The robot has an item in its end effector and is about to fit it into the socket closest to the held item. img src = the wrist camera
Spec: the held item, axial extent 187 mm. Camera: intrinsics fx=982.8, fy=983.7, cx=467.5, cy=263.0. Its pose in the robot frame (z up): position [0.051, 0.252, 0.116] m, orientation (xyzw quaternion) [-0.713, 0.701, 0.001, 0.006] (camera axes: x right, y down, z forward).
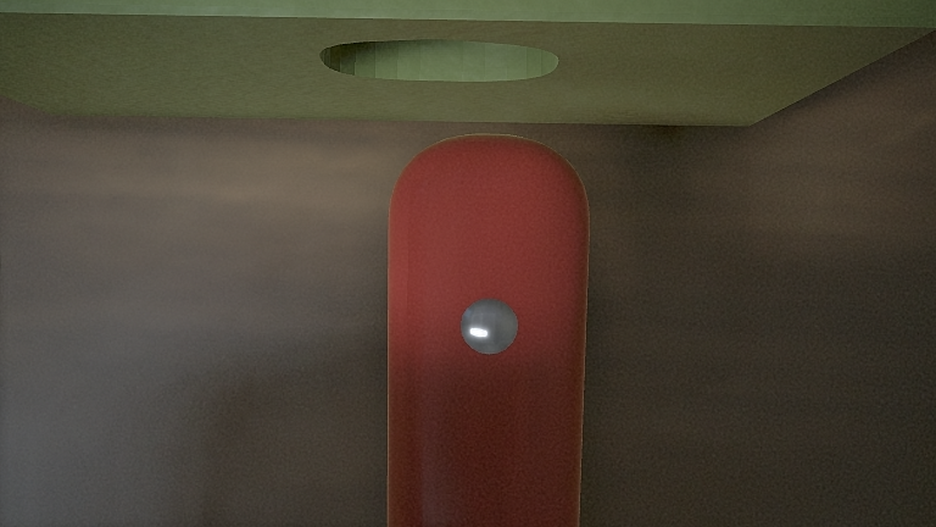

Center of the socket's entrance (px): [439, 63]
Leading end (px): [490, 137]
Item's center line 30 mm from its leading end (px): [483, 501]
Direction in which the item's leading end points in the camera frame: [0.02, -1.00, 0.08]
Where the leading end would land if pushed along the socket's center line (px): [491, 63]
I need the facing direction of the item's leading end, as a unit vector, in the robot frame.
[1.00, 0.00, -0.07]
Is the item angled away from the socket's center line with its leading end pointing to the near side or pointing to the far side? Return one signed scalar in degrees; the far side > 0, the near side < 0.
4.2
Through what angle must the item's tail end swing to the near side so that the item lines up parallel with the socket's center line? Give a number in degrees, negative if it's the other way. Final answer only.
-4.2
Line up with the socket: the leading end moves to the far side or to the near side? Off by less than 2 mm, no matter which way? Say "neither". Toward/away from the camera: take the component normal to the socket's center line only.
neither
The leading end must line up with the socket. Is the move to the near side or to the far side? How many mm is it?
Far side, 0.4 mm
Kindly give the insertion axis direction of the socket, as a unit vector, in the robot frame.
[1.00, 0.00, 0.00]
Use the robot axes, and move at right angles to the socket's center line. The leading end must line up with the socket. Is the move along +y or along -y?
+y
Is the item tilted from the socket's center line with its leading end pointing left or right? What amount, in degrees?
Right, 0.3°
